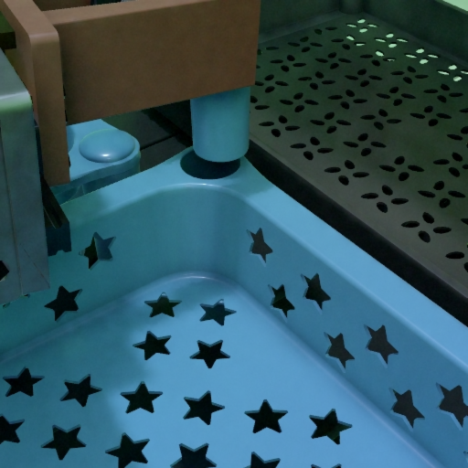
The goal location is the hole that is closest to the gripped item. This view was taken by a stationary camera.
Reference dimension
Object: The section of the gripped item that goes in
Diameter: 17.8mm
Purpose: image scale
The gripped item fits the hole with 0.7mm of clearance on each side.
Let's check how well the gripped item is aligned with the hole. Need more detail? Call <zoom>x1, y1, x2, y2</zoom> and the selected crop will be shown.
<zoom>140, 50, 300, 210</zoom>
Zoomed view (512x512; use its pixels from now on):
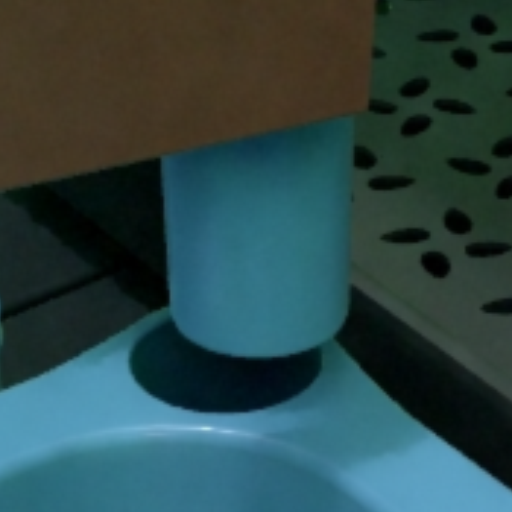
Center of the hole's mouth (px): (225, 356)
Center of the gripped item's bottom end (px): (260, 317)
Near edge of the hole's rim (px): (226, 412)
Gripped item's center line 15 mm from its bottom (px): (257, 183)
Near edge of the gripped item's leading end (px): (261, 366)
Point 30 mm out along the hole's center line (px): (218, 88)
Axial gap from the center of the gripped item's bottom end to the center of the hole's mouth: 6 mm
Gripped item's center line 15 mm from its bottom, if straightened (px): (257, 184)
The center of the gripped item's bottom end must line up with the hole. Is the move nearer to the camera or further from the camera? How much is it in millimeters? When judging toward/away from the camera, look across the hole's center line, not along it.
Further, 2 mm
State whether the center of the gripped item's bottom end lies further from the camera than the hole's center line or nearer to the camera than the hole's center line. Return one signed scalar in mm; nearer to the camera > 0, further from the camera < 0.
+2
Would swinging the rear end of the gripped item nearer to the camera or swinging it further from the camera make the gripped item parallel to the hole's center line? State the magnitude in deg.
Nearer, 1°
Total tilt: 1°
